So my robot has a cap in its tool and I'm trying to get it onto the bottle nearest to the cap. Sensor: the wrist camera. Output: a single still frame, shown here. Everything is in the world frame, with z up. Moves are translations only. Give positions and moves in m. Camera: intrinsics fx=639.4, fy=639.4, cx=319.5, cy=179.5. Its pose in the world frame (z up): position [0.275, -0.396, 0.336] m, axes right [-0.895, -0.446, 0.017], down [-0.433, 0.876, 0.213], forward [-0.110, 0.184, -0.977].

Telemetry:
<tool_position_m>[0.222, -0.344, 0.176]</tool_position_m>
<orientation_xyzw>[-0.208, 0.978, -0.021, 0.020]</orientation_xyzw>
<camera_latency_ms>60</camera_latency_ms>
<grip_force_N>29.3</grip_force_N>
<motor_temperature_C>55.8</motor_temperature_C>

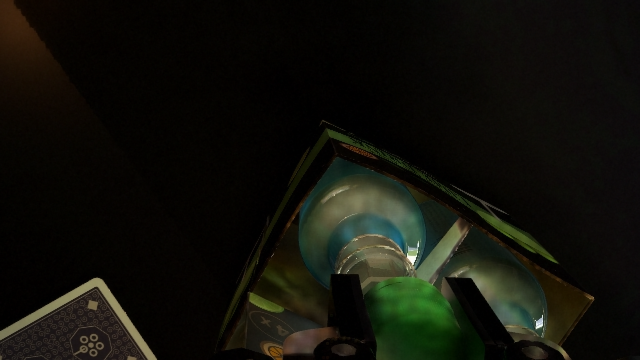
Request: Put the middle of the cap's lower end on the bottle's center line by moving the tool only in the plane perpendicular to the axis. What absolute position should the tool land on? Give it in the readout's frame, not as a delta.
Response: [0.225, -0.341, 0.176]
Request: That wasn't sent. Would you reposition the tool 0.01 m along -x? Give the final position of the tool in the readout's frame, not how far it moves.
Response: [0.212, -0.344, 0.176]
